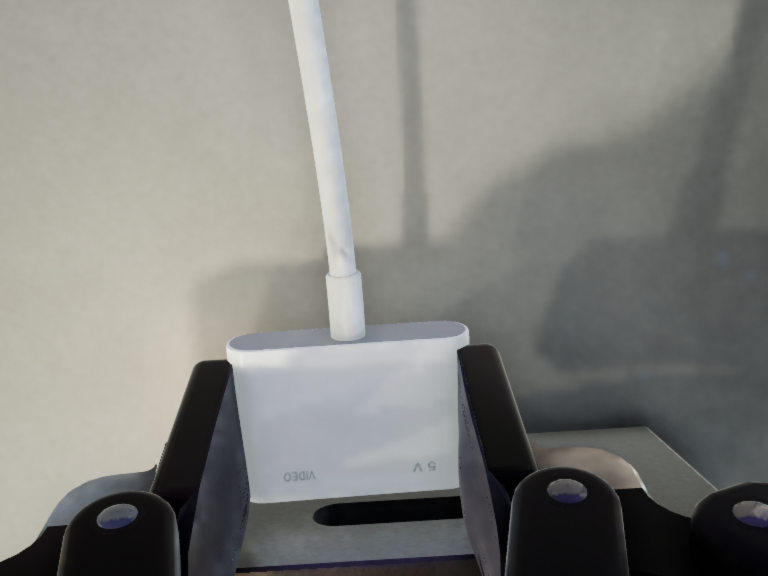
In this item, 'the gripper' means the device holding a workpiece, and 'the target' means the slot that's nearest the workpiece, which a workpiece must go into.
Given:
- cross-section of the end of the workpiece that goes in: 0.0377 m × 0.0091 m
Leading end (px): (356, 483)
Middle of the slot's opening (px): (430, 508)
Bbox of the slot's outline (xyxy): [312, 492, 547, 525]
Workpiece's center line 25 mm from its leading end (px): (348, 340)
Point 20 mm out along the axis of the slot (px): (423, 389)
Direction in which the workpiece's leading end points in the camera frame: [0.04, 0.96, 0.29]
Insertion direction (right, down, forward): [0.06, 0.99, 0.11]
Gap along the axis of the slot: 5 mm
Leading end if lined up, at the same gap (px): (428, 479)
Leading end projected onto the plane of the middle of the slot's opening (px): (358, 513)
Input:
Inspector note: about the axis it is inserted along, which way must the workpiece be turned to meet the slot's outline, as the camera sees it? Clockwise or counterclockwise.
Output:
clockwise
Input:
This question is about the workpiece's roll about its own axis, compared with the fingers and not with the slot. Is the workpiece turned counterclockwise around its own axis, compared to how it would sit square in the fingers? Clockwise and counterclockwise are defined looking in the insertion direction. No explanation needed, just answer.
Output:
Yes
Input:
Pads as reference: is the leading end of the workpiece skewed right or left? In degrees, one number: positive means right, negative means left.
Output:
-1
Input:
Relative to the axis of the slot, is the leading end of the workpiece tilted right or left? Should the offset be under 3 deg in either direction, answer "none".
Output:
none
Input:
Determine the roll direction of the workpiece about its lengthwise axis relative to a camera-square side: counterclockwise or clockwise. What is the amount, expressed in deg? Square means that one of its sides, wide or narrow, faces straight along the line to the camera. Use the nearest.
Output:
1 deg counterclockwise
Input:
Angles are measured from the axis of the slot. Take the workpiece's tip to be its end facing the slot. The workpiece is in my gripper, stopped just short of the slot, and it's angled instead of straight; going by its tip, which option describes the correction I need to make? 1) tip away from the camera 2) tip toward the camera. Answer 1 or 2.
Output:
2
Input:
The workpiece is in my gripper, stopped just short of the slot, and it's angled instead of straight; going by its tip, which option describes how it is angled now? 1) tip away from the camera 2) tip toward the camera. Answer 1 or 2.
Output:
1
